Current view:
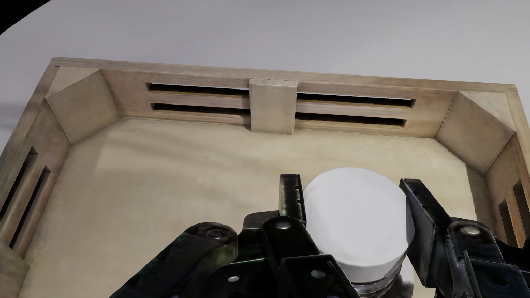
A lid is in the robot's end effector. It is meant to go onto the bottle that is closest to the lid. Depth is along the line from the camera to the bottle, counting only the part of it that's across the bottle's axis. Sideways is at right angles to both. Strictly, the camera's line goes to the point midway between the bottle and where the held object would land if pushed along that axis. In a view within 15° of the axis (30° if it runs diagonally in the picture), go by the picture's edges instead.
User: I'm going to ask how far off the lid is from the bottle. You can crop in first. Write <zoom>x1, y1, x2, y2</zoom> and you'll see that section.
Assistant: <zoom>240, 98, 440, 298</zoom>
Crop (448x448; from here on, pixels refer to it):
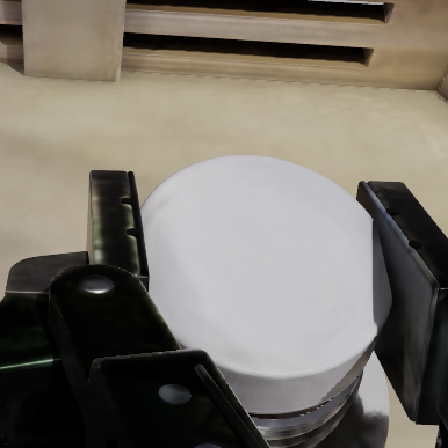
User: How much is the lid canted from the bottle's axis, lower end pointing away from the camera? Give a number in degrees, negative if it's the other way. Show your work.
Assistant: If it were straight, the lid would be seen about 28° from end-on
It's seen about 33° from end-on
Its top leans 33 - 28 = 5° away from the camera, so its lower end points towards the camera
Answer: -5
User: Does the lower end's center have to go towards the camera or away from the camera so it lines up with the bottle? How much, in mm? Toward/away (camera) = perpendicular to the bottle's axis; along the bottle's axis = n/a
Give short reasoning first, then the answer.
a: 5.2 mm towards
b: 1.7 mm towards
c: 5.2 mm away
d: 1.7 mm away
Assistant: Lower end at (249, 295), bottle at (261, 326)
Gap along the axis ≈ 12.1 mm
Pushed straight on, it lands at (238, 327)
Its miss has a component of 9.4 px towards the camera
Scale that way ≈ 5.38 px/mm
Offset = 9.4 / 5.38 = 1.7 mm
Answer: d
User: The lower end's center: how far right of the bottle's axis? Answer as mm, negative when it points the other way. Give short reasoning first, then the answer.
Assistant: Lower end at (249, 295), bottle at (261, 326)
Gap along the axis ≈ 12.1 mm
Pushed straight on, it lands at (238, 327)
Its miss has a component of 21.9 px left
Scale that way ≈ 6.15 px/mm
Offset = 21.9 / 6.15 = 3.6 mm
Answer: -3.6
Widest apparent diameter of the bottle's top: 216 px
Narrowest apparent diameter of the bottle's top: 185 px
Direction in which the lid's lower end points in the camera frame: [-0.02, 0.66, 0.75]
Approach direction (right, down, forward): [0.00, 0.59, 0.81]
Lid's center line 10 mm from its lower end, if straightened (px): (259, 265)
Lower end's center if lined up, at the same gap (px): (274, 294)
